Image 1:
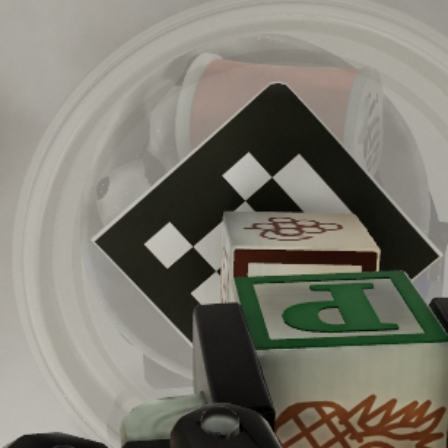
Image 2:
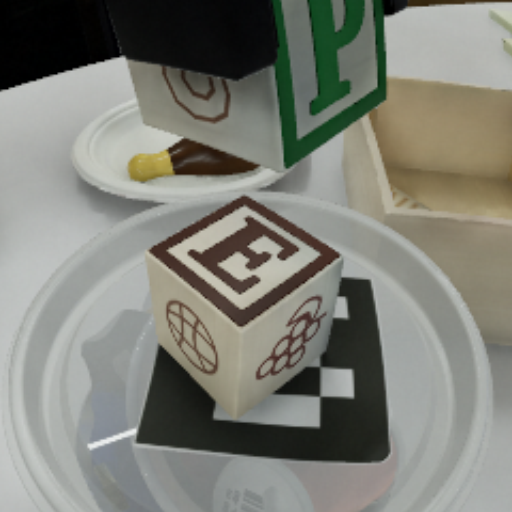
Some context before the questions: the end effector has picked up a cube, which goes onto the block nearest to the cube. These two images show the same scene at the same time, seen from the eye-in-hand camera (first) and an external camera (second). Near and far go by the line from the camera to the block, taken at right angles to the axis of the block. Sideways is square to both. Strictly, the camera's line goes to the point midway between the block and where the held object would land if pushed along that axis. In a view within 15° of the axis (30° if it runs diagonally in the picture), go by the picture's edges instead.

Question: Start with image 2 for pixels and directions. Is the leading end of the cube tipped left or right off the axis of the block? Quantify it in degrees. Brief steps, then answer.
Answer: Leading end at [266, 110]
10 mm back along its center line: [257, 50]
If it were straight, that would be at [262, 50]
The difference has a component of 4.6 px left
At about 6.5 px/mm, that's 4.6 / 6.5 = 0.7 mm
Its tail end leans asin(0.7 / 10) = 4° that way, so its leading end points right
=> 4 deg right
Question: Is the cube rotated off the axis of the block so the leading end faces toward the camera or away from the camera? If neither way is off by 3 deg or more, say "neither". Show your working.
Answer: If it were straight, the cube would be seen about 65° from end-on
It's seen about 66° from end-on
Its tail end leans 66 - 65 = 1° away from the camera, so its leading end points toward the camera
=> neither
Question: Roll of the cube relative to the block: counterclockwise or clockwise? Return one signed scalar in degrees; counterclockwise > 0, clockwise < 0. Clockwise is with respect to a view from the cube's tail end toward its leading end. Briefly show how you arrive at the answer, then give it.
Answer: Across its leading end, its midline runs from [202, 93] to [344, 134]
Matched to the block, that would run from [205, 91] to [341, 136]
So it's rolled about 3° counterclockwise
=> 3
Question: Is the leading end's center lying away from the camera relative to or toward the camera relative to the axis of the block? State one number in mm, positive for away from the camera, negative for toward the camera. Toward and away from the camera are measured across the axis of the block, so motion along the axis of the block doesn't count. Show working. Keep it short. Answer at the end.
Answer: Image 2: leading end at [266, 110], block at [244, 251]
Image 1: leading end at [316, 352], block at [301, 318]
Let g be the gap along the axis, d the offset away from image 2's camera, and s the offset to the right in image 2
s ≈ 4.5 mm
In image 2 it looks 22.3 mm out along the axis: 0.76 g + 0.64 d - 0.02 s = 22.3
In image 1 it looks 0.3 mm across the axis (right is positive): -0.93 d - 0.37 s = 0.3
Solving: g = 31.2 mm, d = -2.1 mm
=> -2.1
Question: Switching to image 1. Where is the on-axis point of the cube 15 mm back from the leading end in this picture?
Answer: [332, 392]
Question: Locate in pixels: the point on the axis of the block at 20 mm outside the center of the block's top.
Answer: [315, 354]
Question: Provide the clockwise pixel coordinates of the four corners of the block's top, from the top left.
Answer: [230, 245], [382, 248], [370, 389], [224, 385]
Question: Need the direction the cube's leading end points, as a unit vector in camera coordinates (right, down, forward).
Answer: [-0.02, -0.34, 0.94]
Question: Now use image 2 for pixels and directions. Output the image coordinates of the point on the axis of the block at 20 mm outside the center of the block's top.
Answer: [242, 162]
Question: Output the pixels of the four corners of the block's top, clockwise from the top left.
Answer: [141, 249], [244, 191], [347, 254], [240, 332]
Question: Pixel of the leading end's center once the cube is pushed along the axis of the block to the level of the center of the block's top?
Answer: [266, 259]
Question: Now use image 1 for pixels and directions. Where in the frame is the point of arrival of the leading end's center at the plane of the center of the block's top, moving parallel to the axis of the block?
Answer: [295, 295]
